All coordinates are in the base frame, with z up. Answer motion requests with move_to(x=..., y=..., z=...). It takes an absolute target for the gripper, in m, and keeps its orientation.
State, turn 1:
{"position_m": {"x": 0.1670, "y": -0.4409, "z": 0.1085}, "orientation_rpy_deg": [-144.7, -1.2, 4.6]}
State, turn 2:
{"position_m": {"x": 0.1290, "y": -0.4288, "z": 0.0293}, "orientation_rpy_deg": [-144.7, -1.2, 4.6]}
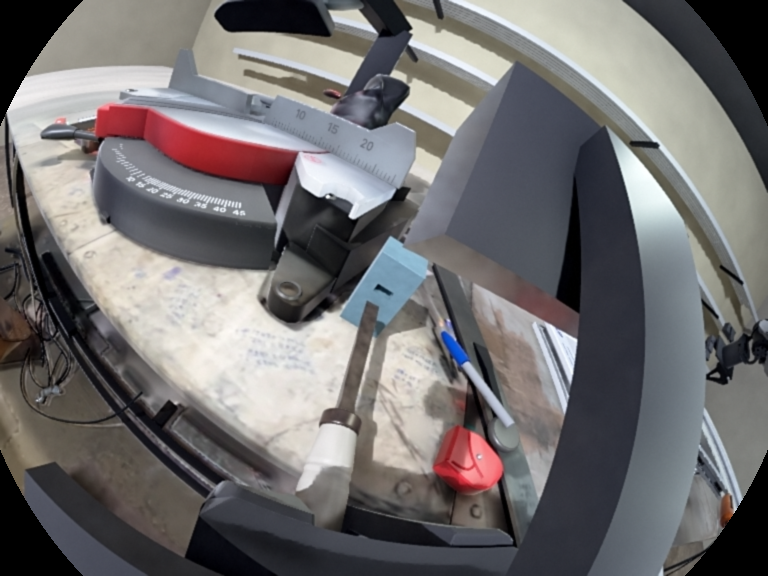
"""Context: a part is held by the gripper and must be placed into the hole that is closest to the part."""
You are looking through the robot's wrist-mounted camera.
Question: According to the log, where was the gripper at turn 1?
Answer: {"x": 0.1670, "y": -0.4409, "z": 0.1085}

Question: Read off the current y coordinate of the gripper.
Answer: -0.4288
